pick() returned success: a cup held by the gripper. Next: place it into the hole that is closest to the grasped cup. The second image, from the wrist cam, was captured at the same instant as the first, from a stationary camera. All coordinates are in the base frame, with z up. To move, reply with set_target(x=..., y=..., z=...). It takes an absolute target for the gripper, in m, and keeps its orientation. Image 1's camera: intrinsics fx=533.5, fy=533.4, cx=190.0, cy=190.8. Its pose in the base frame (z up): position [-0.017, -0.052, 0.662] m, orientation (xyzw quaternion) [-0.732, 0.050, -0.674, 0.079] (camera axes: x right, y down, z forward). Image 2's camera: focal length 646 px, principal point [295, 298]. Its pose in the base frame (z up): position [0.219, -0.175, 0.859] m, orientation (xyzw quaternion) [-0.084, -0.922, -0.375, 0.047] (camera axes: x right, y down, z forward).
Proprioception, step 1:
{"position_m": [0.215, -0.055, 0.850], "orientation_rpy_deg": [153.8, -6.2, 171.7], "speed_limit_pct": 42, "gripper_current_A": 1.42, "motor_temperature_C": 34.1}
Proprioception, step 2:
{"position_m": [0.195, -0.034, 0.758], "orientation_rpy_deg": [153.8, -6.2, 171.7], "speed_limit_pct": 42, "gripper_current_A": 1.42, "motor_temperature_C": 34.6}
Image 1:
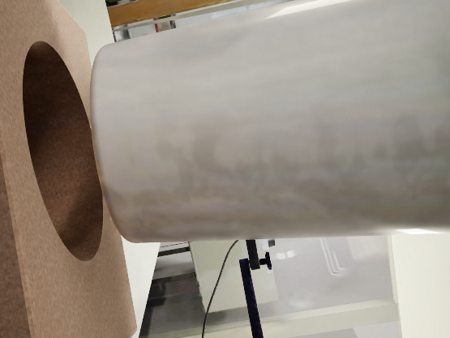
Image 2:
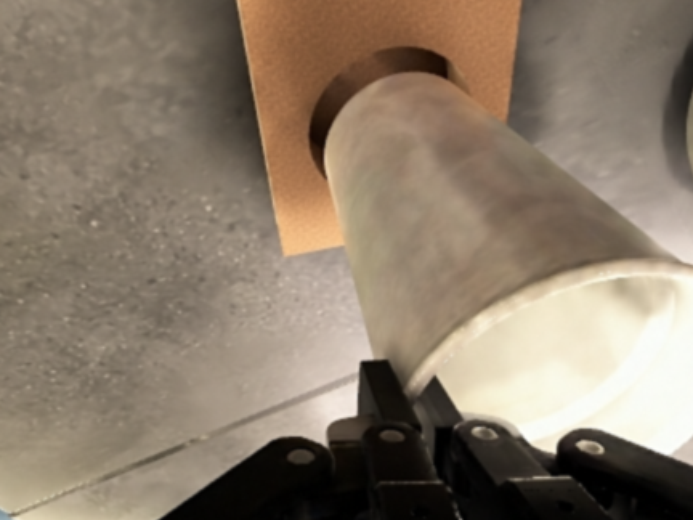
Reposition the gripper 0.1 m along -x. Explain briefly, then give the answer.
Now at [0.195, -0.034, 0.758]
Move by [-0.100, 0.000, 0.000]
x: 0.195 - 0.100 = 0.095
y: -0.034 + 0.000 = -0.034
z: 0.758 + 0.000 = 0.758
So: set_target(x=0.095, y=-0.034, z=0.758)
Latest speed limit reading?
42%
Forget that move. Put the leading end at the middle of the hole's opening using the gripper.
set_target(x=0.194, y=-0.033, z=0.742)
